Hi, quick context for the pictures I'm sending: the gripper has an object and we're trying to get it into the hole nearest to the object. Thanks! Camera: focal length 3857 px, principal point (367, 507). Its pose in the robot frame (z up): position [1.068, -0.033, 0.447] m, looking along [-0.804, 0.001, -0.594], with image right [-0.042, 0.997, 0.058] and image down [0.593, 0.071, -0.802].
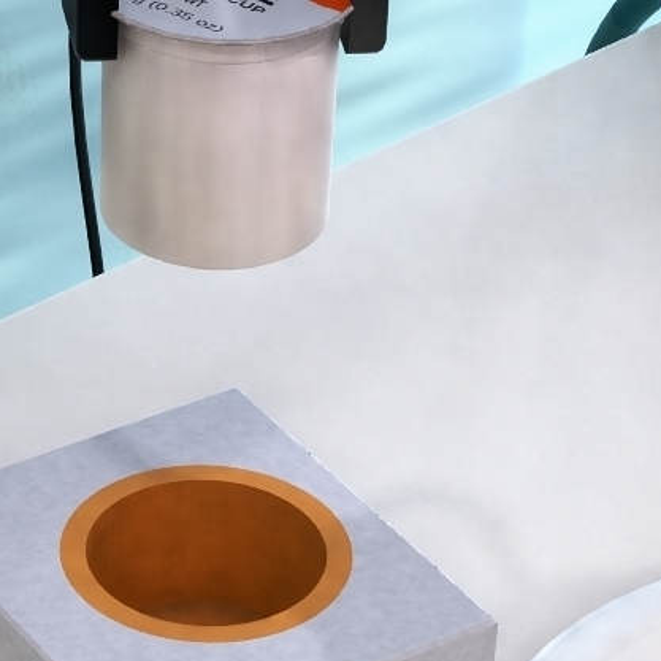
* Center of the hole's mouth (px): (206, 551)
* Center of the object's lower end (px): (214, 213)
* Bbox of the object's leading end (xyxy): [99, 155, 328, 274]
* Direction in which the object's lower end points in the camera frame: [-0.06, 0.81, 0.58]
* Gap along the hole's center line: 64 mm
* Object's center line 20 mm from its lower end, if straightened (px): (218, 110)
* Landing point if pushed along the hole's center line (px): (201, 521)

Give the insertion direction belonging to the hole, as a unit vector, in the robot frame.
[0.00, 0.00, -1.00]

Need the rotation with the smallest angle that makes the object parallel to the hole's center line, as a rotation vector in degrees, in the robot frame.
[0, 1, 0]

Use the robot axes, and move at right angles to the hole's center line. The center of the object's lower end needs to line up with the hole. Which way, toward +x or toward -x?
+x

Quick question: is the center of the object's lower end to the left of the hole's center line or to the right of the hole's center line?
Left

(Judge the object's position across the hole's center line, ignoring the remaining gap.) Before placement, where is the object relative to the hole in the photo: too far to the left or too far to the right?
It's too far to the left.

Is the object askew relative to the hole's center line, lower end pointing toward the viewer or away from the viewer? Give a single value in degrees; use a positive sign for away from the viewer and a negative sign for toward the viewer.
-1

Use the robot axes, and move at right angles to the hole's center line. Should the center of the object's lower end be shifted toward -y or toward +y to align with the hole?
+y

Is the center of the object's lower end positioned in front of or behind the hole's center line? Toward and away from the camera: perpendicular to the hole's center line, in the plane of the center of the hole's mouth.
Behind

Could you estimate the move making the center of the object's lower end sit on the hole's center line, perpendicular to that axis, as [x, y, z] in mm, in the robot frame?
[8.5, 1.5, 0.0]
